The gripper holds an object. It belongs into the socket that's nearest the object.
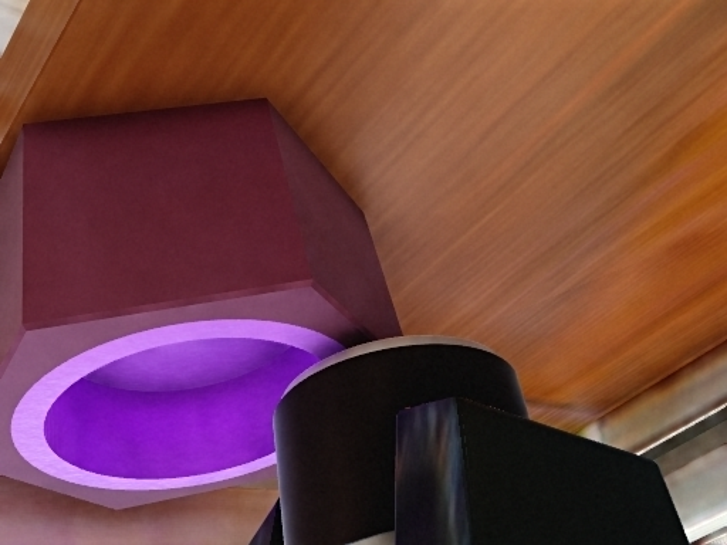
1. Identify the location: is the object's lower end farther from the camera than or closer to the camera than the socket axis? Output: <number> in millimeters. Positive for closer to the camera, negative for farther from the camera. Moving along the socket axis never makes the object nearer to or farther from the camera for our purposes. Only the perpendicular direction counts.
1.9

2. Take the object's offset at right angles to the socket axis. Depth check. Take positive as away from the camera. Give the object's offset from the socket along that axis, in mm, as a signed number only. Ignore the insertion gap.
-1.9

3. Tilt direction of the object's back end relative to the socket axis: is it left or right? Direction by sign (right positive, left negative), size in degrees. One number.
-5

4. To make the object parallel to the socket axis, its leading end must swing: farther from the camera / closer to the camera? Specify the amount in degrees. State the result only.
farther, 1°

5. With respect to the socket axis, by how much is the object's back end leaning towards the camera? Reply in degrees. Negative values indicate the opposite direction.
-1
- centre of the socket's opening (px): [197, 417]
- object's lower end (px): [393, 390]
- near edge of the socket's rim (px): [164, 345]
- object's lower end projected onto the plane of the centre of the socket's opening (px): [386, 366]
